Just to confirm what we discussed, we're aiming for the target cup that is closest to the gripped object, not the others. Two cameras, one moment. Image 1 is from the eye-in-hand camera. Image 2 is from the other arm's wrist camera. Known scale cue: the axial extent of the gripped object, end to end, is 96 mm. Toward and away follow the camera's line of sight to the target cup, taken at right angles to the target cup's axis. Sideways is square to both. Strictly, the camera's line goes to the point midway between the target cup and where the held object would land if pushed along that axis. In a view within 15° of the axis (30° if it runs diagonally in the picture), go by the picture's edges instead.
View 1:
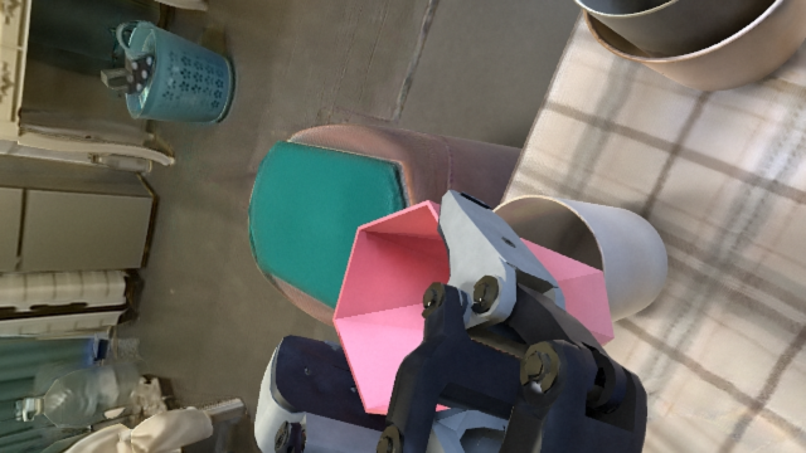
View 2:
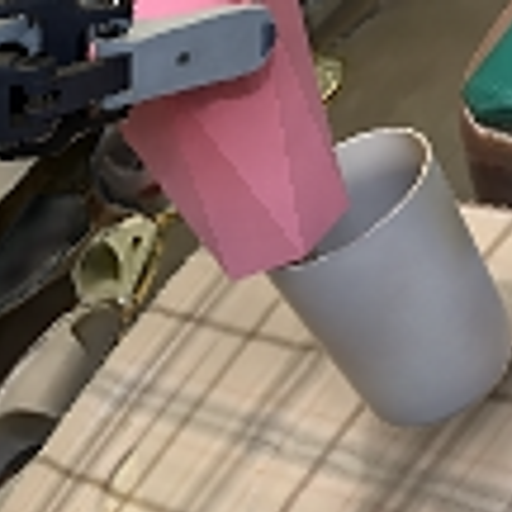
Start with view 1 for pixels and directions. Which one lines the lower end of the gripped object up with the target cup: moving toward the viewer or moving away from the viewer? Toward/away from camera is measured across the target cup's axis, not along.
away
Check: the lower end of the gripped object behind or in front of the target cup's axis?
in front
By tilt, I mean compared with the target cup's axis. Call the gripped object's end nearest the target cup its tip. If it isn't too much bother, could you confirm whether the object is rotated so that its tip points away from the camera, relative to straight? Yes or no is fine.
No
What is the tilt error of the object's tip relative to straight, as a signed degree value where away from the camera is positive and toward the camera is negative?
-3°
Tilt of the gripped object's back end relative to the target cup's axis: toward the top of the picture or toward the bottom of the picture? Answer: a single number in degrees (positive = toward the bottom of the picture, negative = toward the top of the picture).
-6
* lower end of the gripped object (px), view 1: (557, 309)
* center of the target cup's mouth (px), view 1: (530, 269)
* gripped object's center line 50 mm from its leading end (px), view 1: (487, 310)
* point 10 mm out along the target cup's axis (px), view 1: (519, 270)
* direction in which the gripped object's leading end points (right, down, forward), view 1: [0.75, 0.12, 0.65]
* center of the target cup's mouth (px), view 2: (337, 196)
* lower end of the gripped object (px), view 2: (278, 229)
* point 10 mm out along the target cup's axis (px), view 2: (326, 176)
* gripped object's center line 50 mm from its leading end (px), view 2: (229, 118)
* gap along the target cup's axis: 4.8 mm
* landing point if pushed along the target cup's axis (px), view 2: (284, 238)
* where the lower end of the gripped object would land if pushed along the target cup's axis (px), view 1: (562, 308)
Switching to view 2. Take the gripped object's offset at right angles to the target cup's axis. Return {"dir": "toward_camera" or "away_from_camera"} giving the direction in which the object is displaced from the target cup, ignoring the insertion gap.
{"dir": "toward_camera"}
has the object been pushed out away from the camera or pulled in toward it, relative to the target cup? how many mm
pulled in toward the camera, 3.0 mm
